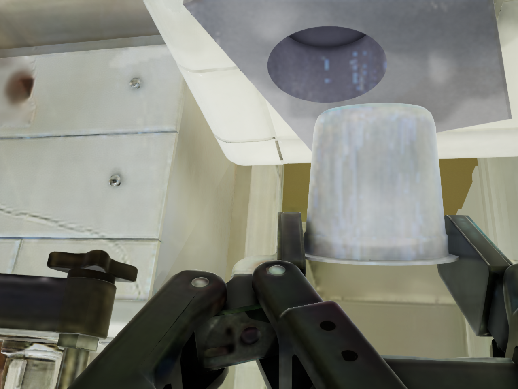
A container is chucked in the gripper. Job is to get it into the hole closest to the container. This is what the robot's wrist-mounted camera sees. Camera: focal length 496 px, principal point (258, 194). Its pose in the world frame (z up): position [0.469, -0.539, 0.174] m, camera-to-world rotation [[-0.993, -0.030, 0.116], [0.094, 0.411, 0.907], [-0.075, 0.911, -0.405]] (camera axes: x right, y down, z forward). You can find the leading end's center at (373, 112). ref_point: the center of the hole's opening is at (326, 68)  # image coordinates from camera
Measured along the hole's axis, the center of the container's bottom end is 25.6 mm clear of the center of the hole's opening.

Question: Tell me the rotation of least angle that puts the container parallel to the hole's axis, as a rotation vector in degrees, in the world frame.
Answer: [23, 2, 0]
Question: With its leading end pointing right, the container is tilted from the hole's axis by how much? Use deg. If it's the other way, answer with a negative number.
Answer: 0
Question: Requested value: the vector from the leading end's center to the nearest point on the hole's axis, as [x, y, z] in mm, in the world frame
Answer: [15.1, 10.1, 0.0]
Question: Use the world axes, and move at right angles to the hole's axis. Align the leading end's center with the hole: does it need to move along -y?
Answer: No
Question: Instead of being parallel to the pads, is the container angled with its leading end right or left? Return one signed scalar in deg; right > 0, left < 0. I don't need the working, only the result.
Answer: 0
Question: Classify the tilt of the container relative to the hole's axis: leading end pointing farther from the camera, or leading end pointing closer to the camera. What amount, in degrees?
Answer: Closer, 24 degrees
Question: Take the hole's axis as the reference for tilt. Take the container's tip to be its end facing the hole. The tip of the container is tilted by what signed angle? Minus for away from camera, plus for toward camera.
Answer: +24°
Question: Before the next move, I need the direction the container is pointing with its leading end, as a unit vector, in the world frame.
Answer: [0.03, -0.40, -0.92]
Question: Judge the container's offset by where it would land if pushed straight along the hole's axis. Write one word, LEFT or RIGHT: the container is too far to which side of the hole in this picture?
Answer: RIGHT
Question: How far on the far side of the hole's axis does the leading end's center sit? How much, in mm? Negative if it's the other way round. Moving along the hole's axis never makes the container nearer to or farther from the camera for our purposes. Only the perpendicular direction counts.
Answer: -9.1
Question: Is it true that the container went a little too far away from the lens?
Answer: No
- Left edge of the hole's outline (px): (267, 70)
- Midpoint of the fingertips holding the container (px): (367, 237)
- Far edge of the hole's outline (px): (328, 102)
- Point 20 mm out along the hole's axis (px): (325, 114)
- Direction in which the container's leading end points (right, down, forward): [0.00, -1.00, 0.01]
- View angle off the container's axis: 80 degrees
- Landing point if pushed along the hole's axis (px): (371, 49)
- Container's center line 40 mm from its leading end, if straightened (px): (375, 229)
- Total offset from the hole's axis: 18.2 mm
